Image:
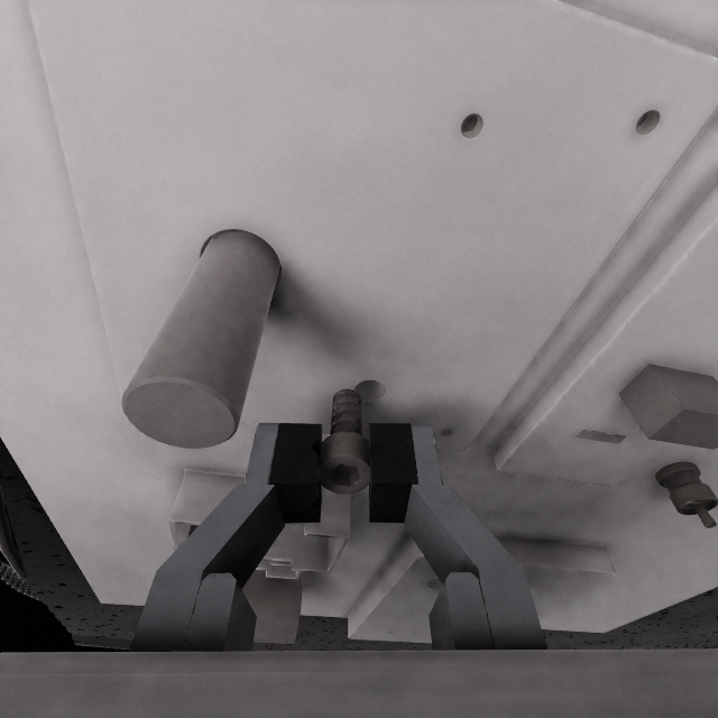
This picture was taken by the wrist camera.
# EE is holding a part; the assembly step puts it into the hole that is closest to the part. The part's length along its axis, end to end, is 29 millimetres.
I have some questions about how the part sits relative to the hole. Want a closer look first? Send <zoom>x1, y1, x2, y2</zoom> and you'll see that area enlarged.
<zoom>250, 330, 420, 500</zoom>
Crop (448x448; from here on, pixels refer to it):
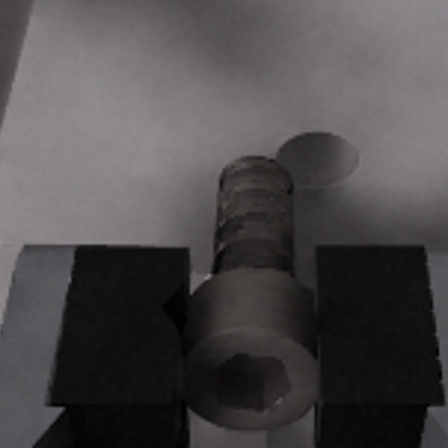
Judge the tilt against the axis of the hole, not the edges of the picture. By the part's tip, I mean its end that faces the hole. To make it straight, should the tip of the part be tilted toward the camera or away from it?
The tip should be tilted 12° toward the camera.
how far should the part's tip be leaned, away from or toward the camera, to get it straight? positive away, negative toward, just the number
-12°
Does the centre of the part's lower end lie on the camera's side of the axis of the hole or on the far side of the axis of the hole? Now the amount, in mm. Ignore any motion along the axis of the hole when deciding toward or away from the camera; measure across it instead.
far side, 1.7 mm
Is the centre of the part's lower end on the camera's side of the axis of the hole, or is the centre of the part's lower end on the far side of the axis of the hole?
far side
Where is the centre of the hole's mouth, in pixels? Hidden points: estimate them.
x=317, y=161
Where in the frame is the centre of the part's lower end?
x=256, y=183
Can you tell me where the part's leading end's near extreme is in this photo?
x=255, y=153
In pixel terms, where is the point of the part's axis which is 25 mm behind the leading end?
x=251, y=354
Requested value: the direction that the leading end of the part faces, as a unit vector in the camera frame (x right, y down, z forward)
[-0.01, -0.52, 0.86]
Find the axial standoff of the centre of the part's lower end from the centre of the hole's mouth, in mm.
1.6 mm
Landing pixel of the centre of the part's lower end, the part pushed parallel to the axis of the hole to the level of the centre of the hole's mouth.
x=256, y=173
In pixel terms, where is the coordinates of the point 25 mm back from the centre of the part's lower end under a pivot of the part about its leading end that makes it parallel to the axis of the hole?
x=253, y=389
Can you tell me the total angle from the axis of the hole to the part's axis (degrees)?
12°
